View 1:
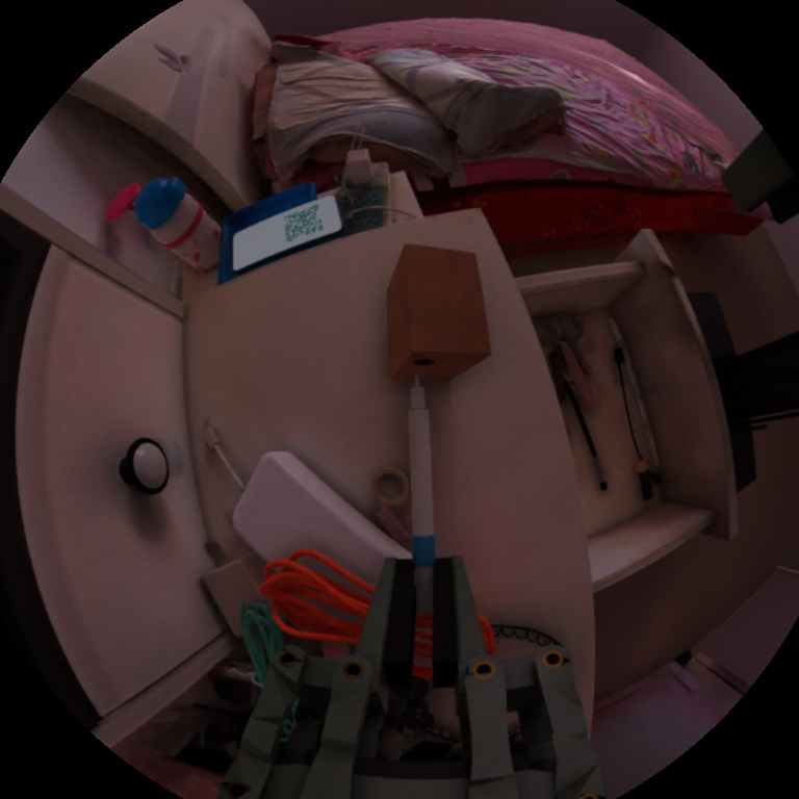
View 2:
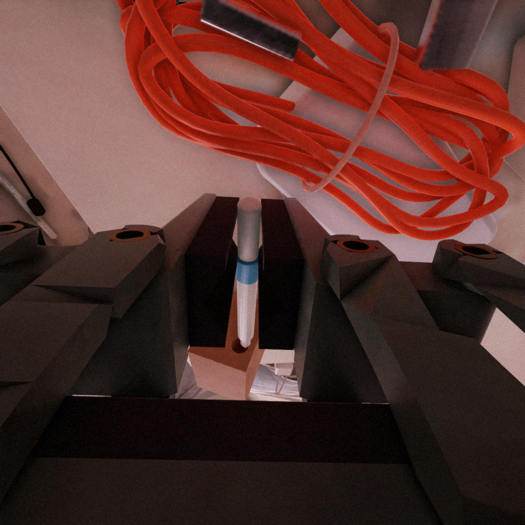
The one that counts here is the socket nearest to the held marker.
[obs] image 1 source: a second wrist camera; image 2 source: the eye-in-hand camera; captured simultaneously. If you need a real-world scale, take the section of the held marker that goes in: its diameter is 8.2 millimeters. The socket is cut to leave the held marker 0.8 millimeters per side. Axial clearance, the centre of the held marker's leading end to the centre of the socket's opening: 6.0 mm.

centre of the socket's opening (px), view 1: (423, 362)
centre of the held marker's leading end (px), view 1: (416, 374)
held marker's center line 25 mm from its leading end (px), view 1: (419, 432)
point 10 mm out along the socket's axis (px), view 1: (425, 384)
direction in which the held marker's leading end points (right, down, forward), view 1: [-0.03, -0.98, 0.22]
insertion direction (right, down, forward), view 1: [-0.05, -0.99, 0.16]
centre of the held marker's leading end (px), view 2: (245, 347)
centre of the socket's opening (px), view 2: (239, 345)
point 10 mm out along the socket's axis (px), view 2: (239, 336)
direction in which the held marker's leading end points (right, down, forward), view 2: [-0.06, 0.63, 0.77]
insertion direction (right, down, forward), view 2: [-0.05, 0.68, 0.74]
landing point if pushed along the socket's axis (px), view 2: (245, 352)
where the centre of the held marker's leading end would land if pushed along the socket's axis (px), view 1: (415, 360)

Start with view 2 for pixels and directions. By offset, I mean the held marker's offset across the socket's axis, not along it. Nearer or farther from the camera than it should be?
nearer

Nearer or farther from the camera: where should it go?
farther

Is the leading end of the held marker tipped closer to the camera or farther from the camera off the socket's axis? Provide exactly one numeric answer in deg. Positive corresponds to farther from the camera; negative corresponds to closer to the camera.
3

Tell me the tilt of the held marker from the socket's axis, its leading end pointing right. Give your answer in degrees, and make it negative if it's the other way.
0
